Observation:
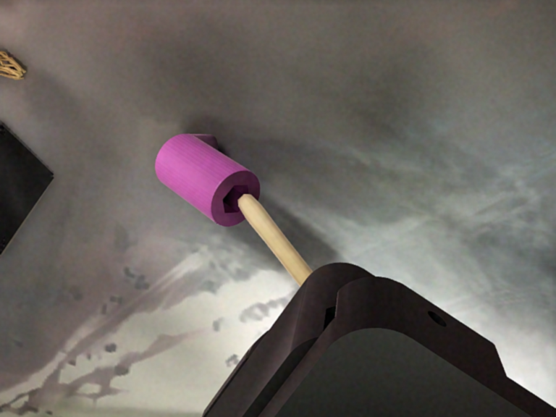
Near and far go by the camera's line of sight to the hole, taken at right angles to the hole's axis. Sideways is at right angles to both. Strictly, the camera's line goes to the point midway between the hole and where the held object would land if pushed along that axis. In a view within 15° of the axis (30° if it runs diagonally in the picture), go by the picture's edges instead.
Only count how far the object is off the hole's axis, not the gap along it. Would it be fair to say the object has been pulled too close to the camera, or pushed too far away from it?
pushed

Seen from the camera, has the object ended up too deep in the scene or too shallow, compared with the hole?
Too deep

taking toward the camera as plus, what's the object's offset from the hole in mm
-1 mm

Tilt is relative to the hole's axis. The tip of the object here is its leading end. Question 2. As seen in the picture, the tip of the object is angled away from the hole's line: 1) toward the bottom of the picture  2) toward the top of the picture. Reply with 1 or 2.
2

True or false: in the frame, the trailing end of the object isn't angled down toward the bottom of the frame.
False

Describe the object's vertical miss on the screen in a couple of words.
Too far up

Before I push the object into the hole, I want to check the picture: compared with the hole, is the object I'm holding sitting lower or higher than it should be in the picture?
higher

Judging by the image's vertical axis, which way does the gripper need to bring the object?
Down

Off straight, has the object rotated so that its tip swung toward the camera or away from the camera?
Away from the camera

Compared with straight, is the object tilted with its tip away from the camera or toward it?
It's tilted with its tip away from the camera.
